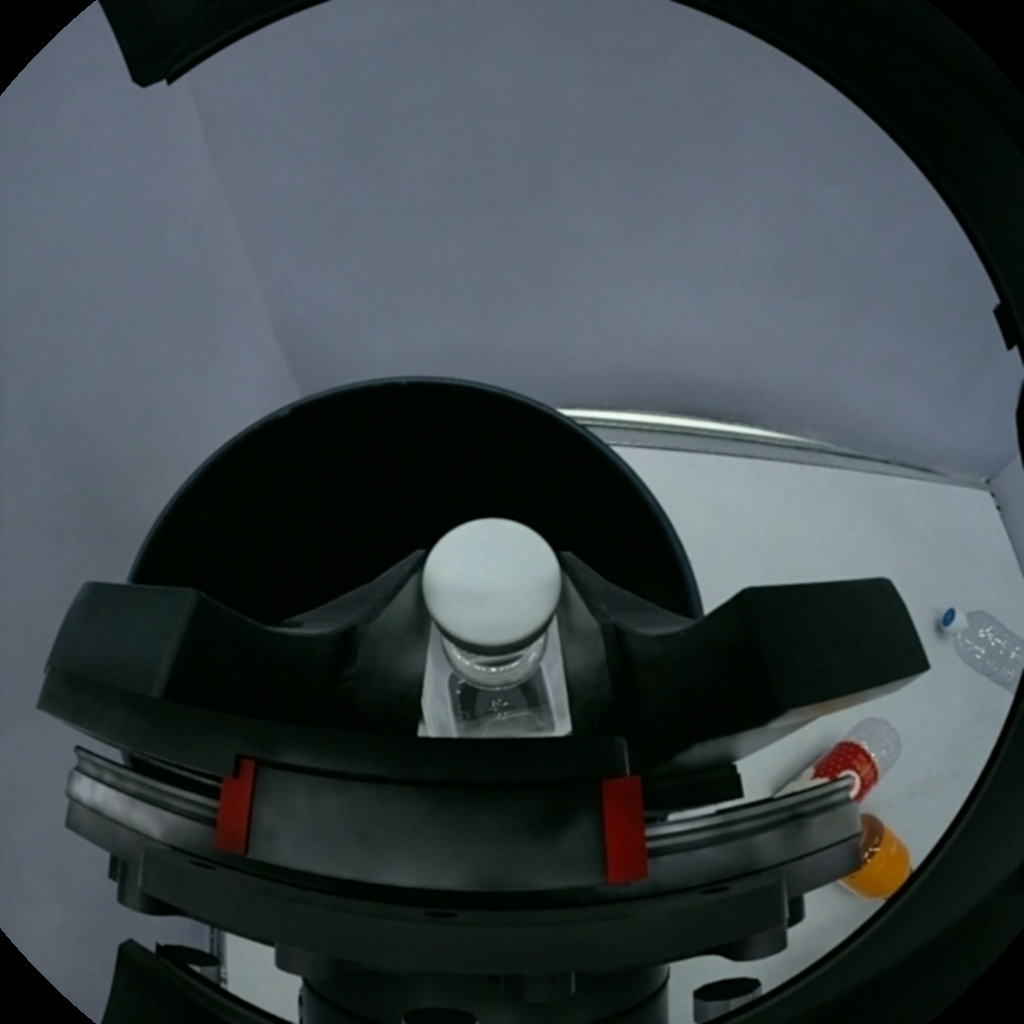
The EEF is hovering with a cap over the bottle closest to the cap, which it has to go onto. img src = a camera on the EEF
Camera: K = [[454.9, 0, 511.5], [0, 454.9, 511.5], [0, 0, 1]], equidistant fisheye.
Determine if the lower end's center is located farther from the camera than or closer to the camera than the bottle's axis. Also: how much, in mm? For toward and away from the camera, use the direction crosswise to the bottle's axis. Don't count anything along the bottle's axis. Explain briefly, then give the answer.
Lower end at (492, 593), bottle at (492, 622)
Gap along the axis ≈ 23.6 mm
Pushed straight on, it lands at (494, 618)
Its miss has a component of 4.1 px farther from the camera
Scale that way ≈ 2.69 px/mm
Offset = 4.1 / 2.69 = 1.5 mm
Answer: farther, 1.5 mm
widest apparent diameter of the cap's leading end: 130 px
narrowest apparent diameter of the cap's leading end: 120 px
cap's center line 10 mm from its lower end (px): (491, 580)
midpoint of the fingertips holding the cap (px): (492, 546)
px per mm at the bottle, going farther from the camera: 2.7
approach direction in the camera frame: [-0.01, 0.53, 0.85]
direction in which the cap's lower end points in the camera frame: [-0.01, 0.53, 0.85]
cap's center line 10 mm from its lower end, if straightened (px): (491, 580)
